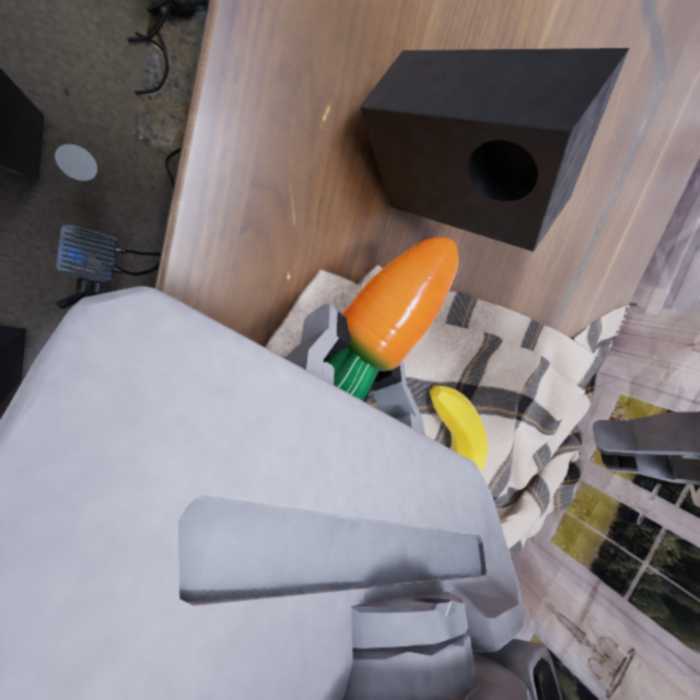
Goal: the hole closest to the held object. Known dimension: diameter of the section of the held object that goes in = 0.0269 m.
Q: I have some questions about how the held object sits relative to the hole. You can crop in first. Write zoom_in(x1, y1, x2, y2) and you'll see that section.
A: zoom_in(250, 90, 630, 470)
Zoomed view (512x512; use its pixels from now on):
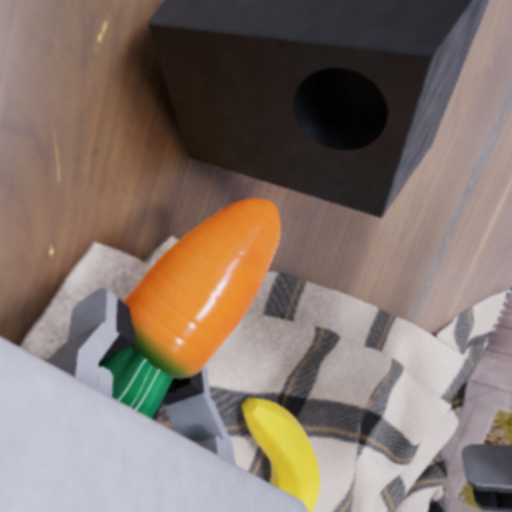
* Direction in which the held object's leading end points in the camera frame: [0.63, -0.77, -0.12]
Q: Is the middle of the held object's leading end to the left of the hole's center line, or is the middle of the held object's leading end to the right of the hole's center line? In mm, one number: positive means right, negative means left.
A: 0
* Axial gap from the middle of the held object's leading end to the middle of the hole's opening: 30 mm
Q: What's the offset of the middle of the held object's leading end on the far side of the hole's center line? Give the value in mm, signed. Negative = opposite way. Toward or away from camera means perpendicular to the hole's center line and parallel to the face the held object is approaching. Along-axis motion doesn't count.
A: 15
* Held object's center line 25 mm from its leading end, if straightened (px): (232, 258)
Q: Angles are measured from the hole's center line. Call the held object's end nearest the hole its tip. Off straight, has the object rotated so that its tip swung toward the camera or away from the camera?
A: Toward the camera
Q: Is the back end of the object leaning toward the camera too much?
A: No
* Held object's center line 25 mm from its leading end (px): (225, 258)
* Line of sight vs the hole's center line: 48°
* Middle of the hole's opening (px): (337, 112)
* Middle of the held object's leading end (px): (271, 203)
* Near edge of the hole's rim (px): (364, 75)
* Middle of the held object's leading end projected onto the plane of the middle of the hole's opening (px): (316, 140)
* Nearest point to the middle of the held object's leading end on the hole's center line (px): (287, 182)
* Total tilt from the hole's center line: 11°
